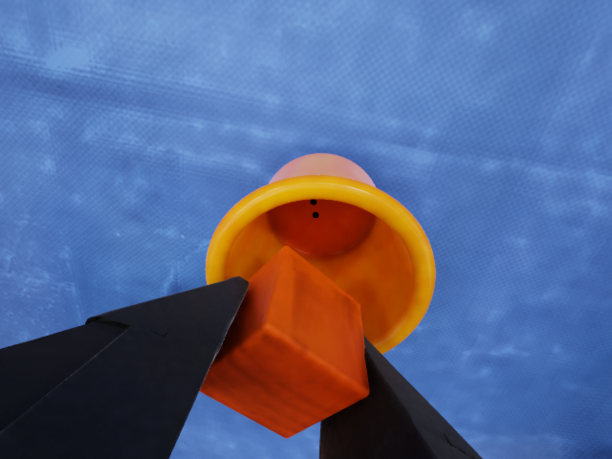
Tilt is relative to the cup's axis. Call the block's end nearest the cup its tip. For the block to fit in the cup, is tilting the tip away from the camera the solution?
Yes

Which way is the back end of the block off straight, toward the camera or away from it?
Away from the camera, by 4°.

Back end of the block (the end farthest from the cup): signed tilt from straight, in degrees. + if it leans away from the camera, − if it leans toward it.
4°

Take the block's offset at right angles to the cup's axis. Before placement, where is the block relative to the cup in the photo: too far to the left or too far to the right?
It's too far to the left.

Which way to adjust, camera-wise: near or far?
Near.

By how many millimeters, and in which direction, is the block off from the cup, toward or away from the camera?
3 mm away from the camera
